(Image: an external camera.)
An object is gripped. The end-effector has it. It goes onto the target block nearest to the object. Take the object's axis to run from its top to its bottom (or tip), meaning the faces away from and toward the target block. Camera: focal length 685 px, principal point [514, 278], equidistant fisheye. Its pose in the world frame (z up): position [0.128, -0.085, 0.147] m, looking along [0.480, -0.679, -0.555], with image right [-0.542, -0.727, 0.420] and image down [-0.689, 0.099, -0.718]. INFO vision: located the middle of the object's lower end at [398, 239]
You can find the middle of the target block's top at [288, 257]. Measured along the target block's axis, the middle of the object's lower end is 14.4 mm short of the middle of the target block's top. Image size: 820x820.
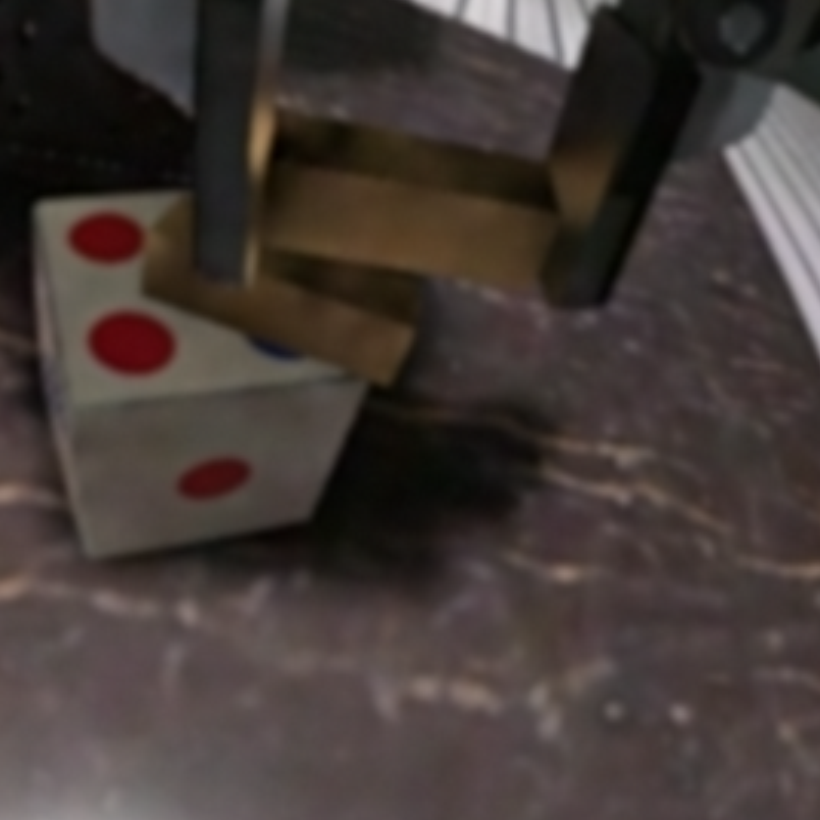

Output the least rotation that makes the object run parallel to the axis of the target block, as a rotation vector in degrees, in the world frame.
[11, -1, 0]
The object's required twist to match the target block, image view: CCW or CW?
CW
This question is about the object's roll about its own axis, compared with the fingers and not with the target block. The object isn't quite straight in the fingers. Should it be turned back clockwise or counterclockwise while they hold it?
It should be turned back counterclockwise, 6.9 degrees.
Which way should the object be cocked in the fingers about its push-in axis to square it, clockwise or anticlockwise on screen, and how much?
anticlockwise, 6.9°
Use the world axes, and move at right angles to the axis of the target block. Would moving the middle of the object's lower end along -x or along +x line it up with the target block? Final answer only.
+x
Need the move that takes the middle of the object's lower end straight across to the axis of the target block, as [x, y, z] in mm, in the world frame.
[13.0, 9.4, 0.0]
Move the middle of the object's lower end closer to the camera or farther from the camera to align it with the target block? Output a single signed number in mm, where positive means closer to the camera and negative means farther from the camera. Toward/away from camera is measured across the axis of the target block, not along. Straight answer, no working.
-4.7
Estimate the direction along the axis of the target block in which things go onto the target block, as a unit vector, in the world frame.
[0.00, 0.00, -1.00]
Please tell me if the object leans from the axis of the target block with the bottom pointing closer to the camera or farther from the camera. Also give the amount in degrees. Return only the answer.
farther, 5.6 degrees
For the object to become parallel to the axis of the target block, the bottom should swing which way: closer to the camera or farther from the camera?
closer
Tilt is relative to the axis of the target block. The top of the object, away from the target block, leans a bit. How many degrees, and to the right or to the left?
9.4° to the left
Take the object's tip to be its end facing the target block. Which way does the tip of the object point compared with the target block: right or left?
Right
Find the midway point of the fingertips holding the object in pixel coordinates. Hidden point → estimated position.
[400, 264]
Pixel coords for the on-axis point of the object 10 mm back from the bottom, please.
[409, 186]
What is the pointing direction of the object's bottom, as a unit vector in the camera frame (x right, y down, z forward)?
[-0.26, 0.70, 0.66]
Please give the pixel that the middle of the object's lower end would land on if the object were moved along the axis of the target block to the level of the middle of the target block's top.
[369, 306]
